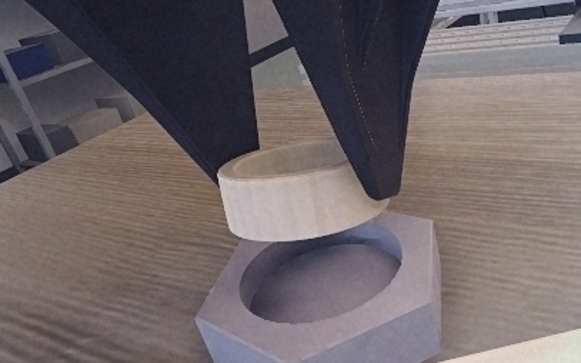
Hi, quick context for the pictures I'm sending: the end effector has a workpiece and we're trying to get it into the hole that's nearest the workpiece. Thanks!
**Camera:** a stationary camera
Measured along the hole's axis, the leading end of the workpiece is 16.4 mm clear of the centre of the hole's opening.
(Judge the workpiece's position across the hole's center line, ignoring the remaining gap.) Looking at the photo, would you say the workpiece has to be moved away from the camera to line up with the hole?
No

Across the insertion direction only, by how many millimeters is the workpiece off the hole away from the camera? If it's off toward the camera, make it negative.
+1.7 mm

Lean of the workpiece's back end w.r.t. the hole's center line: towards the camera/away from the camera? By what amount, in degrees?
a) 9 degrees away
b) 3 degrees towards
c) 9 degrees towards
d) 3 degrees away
a

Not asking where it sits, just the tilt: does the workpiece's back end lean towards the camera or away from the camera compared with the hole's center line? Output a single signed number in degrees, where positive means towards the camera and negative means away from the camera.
-9

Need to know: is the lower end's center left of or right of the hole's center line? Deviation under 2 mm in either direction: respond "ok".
ok

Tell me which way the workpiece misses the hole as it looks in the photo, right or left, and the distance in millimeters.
Right, 1.6 millimeters

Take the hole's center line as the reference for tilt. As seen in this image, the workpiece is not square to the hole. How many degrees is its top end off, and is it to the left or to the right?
6 degrees, to the right

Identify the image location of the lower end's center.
(309, 209)

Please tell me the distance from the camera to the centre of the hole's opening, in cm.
14.5 cm

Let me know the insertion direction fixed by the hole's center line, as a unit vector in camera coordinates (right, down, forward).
[0.22, 0.88, 0.42]

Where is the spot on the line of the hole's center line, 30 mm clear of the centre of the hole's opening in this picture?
(290, 167)

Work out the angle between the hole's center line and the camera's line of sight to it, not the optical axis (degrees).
57 degrees

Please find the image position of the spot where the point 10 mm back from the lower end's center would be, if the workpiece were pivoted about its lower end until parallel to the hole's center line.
(299, 176)

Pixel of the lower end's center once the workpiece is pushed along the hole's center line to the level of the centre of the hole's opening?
(324, 260)
